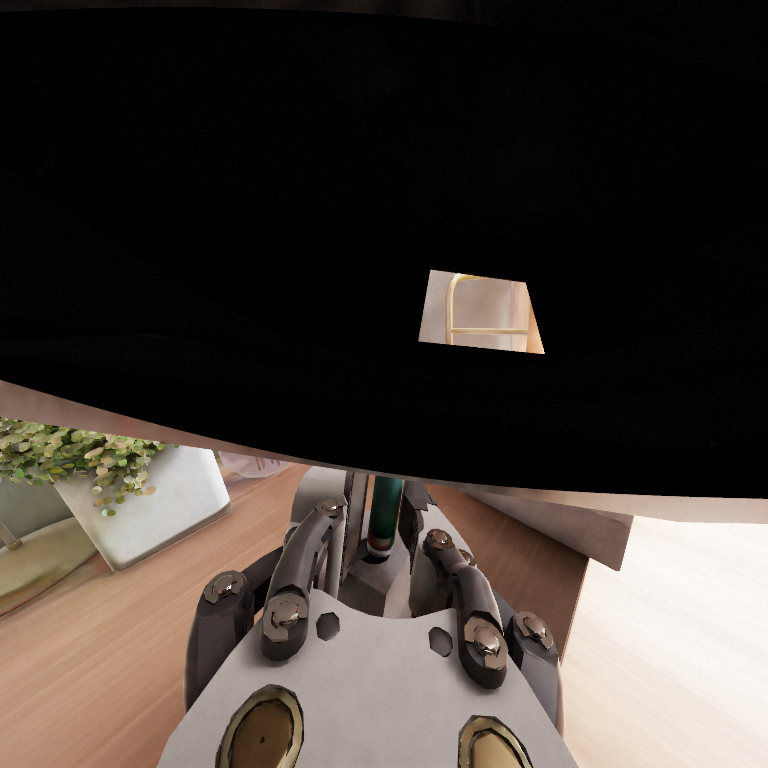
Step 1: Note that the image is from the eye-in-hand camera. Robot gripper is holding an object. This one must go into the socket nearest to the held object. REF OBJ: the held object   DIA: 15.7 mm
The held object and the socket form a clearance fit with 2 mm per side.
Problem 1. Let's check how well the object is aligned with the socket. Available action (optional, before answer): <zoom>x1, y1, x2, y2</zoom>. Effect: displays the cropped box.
<zoom>330, 470, 460, 600</zoom>
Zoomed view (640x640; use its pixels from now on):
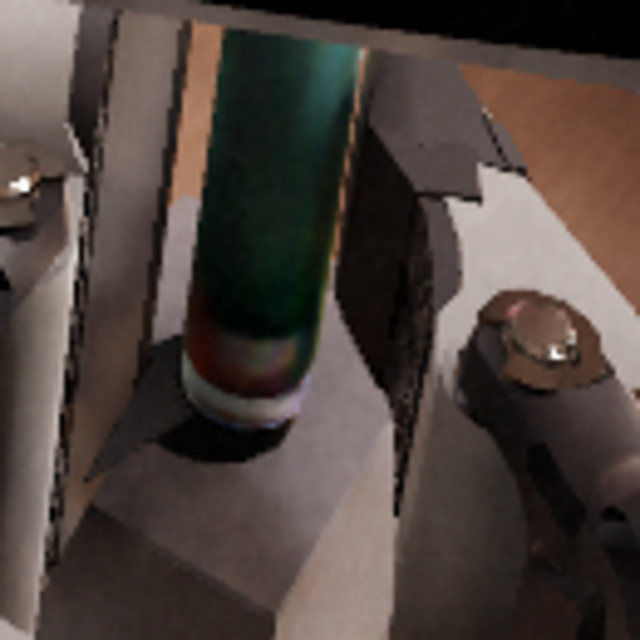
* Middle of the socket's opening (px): [211, 393]
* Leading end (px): [244, 380]
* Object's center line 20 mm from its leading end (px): [267, 218]
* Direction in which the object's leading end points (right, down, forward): [-0.13, 0.98, 0.12]
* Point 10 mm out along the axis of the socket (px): [223, 312]
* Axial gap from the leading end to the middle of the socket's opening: 1 mm
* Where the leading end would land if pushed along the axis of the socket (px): [243, 386]
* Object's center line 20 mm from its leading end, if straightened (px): [268, 218]
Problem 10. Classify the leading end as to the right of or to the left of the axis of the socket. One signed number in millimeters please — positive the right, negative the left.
+3
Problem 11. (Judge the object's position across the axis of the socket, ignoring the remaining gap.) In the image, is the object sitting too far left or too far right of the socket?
Right
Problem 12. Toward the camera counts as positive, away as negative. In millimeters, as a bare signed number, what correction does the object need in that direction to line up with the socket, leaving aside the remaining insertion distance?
2
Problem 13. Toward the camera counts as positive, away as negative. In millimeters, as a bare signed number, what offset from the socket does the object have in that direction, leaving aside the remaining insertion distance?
-2
